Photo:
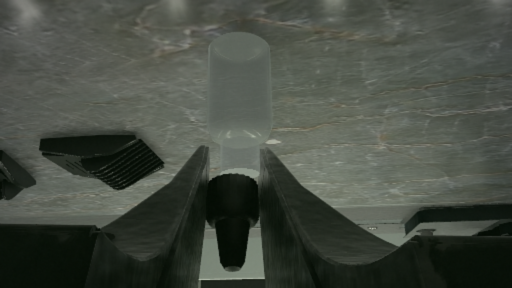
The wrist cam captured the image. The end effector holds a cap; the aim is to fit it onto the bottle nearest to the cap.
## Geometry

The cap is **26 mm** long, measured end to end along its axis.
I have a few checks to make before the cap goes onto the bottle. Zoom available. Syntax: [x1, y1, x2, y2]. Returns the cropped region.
[130, 110, 300, 280]
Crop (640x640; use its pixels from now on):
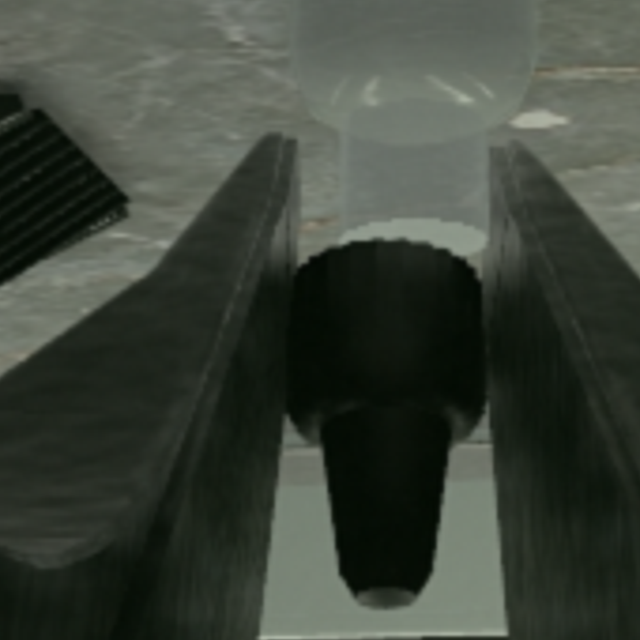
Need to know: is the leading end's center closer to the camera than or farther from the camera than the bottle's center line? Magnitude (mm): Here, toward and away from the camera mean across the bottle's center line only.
3.0 mm farther
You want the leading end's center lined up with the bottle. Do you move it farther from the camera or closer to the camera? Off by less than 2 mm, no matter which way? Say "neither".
Closer
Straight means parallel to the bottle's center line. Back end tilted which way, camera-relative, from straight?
Toward the camera.
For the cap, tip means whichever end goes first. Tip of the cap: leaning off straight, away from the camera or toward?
Away
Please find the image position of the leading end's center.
(385, 285)
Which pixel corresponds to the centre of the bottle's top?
(413, 241)
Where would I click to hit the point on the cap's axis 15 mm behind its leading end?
(386, 462)
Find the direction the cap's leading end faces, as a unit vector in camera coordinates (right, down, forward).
[-0.03, -0.83, 0.56]
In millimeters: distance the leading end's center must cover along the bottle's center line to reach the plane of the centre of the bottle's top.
2.7 mm
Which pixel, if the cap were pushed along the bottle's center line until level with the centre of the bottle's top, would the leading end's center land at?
(385, 253)
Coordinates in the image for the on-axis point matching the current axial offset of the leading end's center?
(413, 275)
